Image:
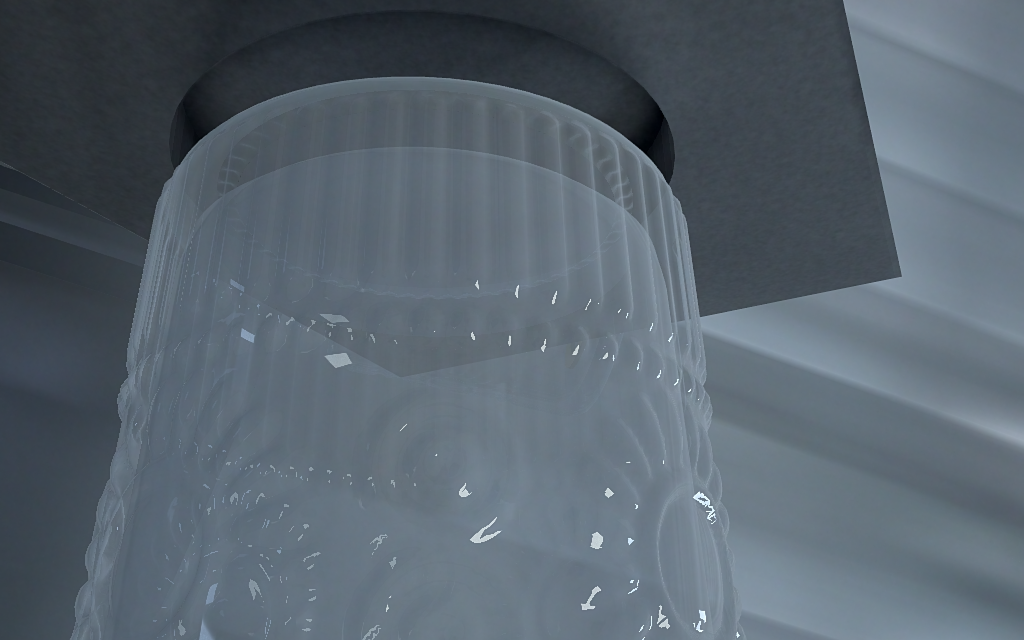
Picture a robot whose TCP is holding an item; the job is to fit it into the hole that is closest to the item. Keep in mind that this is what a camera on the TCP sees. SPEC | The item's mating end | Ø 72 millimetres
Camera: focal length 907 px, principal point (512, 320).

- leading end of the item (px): (429, 215)
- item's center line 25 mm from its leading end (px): (424, 381)
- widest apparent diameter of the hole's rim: 504 px
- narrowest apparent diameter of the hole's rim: 276 px
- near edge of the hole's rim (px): (430, 10)
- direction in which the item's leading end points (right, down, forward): [-0.01, -0.92, 0.39]
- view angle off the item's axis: 61°
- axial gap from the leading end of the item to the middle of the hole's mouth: 7.3 mm
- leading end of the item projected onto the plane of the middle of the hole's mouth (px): (429, 171)
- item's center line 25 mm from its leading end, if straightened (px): (427, 380)

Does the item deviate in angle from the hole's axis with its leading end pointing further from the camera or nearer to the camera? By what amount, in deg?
nearer, 1°

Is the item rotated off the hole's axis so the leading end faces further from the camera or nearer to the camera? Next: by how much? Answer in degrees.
nearer, 1°

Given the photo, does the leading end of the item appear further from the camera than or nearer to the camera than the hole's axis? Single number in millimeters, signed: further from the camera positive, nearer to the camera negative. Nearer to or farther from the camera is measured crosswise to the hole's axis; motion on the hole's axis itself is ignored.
-3.2

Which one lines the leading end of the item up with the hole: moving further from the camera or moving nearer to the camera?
further

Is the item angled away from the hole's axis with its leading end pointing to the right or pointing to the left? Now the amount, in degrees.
right, 1°
